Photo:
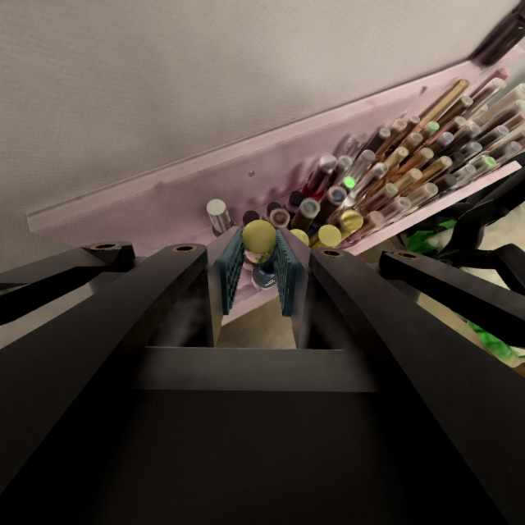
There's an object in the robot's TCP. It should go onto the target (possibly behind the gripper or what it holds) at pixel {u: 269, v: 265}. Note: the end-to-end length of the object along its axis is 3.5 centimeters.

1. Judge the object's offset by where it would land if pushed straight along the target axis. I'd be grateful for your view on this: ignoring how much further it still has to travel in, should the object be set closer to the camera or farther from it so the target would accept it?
closer
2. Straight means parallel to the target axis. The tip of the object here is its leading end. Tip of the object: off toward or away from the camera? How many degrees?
Away, 5°
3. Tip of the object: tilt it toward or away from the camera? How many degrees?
Toward, 5°
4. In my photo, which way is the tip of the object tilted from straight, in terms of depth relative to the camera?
Away from the camera
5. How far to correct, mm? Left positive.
-10.9 mm
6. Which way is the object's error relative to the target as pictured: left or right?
Left
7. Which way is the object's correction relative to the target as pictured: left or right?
Right
